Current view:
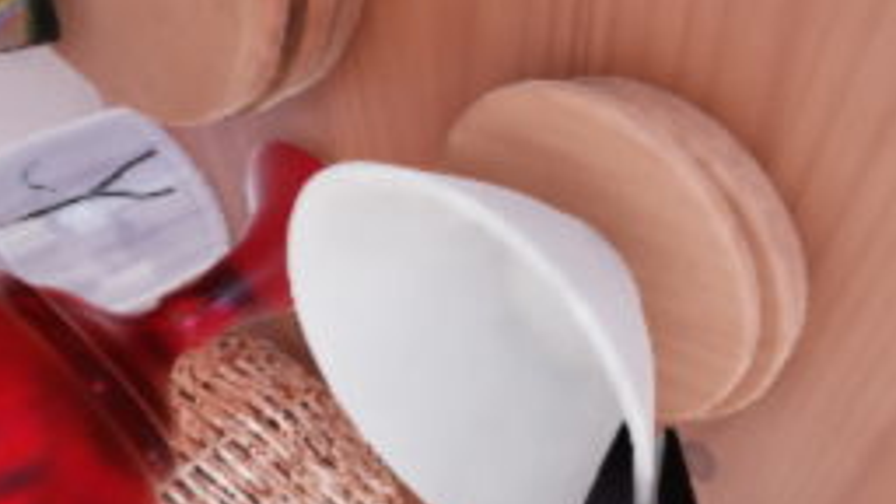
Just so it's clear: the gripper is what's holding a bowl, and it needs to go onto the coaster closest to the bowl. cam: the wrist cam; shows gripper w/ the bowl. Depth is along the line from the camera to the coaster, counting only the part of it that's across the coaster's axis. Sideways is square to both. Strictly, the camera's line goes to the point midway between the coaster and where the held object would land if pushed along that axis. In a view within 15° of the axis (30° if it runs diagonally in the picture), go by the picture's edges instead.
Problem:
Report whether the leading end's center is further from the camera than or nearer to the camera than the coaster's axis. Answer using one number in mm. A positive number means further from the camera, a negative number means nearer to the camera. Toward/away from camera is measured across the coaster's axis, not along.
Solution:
1.7
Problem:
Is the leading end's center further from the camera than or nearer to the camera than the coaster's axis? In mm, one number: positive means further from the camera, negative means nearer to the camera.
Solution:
1.7
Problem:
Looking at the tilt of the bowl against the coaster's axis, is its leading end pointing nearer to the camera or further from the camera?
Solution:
further
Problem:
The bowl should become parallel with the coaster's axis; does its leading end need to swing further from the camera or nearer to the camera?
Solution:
nearer
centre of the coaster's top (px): (574, 274)
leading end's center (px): (566, 289)
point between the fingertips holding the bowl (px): (644, 429)
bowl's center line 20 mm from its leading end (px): (509, 335)
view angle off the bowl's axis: 49 deg
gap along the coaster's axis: 3.3 mm
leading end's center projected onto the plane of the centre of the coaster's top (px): (575, 282)
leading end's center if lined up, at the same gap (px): (566, 281)
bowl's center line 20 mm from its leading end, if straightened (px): (508, 340)
